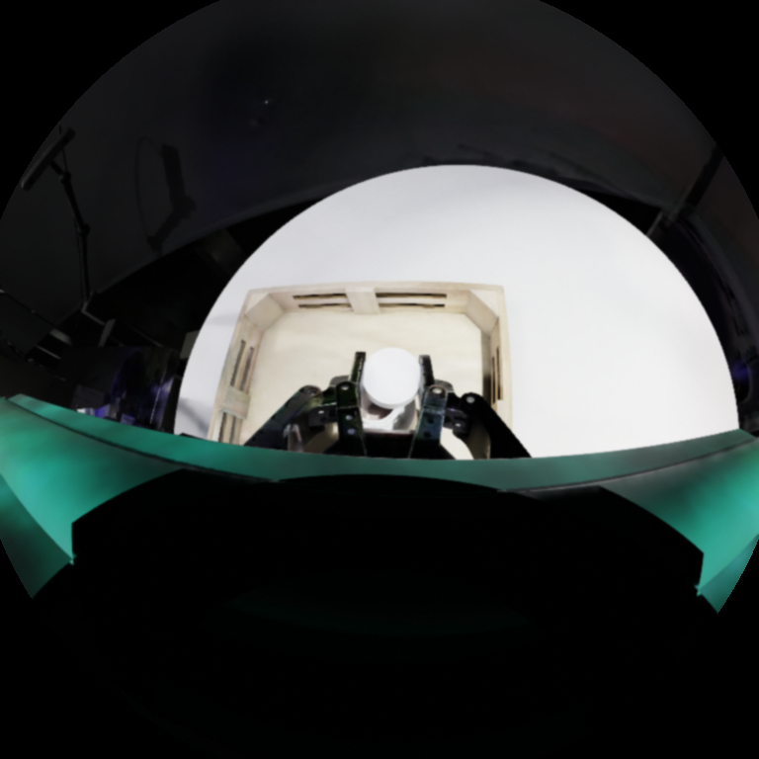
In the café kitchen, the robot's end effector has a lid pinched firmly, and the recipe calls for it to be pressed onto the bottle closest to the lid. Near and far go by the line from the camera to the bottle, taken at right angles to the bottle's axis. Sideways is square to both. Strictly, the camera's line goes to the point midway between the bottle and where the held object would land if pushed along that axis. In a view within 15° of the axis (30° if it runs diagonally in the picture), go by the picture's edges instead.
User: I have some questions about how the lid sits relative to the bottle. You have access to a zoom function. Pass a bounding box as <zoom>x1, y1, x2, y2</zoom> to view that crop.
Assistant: <zoom>320, 310, 490, 480</zoom>
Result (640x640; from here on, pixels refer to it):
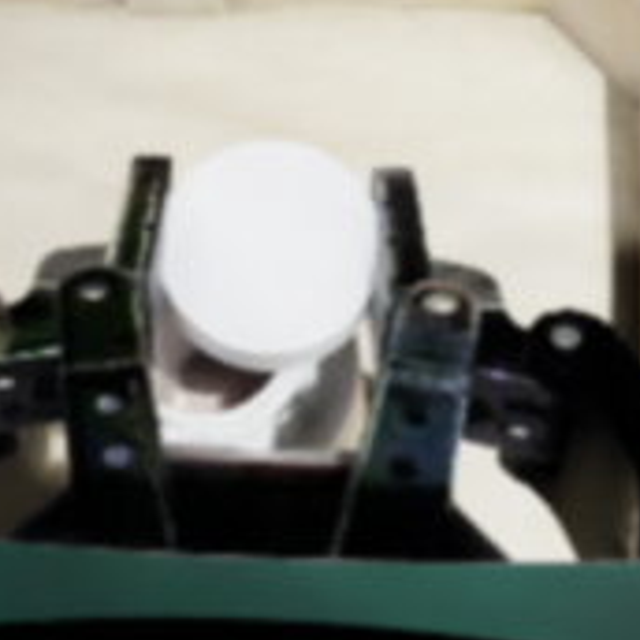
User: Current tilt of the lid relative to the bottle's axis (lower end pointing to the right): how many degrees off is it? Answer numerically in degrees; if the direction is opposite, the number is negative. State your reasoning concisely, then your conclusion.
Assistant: Lower end at [268, 263]
10 mm back along its center line: [269, 244]
If it were straight, that would be at [261, 244]
The difference has a component of 7.1 px to the right
At about 5.78 px/mm, that's 7.1 / 5.78 = 1.2 mm
Its back end leans asin(1.2 / 10) = 7° that way, so its lower end points to the left
So: -7
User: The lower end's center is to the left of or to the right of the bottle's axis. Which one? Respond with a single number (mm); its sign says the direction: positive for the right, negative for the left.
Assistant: 16.3
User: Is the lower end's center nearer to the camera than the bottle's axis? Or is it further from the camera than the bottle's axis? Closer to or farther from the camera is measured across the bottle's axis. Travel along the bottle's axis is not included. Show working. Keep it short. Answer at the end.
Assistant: Lower end at [268, 263], bottle at [203, 331]
Gap along the axis ≈ 5.2 mm
Pushed straight on, it lands at [272, 272]
Its miss has a component of 20.5 px further from the camera
Scale that way ≈ 5.11 px/mm
Offset = 20.5 / 5.11 = 4.0 mm
So: further
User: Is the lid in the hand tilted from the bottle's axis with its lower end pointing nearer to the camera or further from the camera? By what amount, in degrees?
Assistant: further, 4°
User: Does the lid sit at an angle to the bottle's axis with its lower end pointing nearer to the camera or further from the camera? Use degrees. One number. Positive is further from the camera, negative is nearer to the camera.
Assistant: 4
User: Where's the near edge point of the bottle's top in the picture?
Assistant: [245, 413]
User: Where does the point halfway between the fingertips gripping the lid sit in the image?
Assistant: [270, 203]
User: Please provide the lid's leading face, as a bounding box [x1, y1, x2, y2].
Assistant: [158, 162, 378, 371]
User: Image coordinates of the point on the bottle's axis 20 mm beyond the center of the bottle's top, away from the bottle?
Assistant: [182, 299]
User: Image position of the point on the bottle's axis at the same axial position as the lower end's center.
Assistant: [198, 323]
